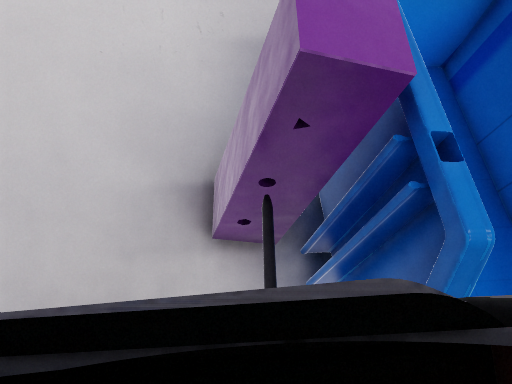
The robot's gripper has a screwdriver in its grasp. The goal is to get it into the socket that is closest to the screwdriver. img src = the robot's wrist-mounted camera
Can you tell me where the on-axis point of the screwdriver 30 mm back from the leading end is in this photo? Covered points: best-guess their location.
(269, 266)
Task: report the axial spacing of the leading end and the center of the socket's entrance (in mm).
9 mm
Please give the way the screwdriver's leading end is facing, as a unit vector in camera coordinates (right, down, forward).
[-0.02, -0.79, 0.62]
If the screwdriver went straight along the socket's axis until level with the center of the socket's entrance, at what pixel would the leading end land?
(266, 173)
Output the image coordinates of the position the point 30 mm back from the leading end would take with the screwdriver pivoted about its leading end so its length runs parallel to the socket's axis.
(269, 271)
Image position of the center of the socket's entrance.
(267, 182)
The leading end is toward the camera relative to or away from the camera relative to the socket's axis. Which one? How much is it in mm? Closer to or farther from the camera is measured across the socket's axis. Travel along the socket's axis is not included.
toward, 7 mm
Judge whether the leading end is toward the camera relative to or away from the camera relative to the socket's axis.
toward
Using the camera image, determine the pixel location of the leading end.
(266, 195)
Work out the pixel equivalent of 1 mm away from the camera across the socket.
1.3
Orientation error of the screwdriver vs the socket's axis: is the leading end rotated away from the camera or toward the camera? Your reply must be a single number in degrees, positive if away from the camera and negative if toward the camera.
8.3
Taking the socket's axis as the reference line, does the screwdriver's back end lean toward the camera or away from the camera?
toward
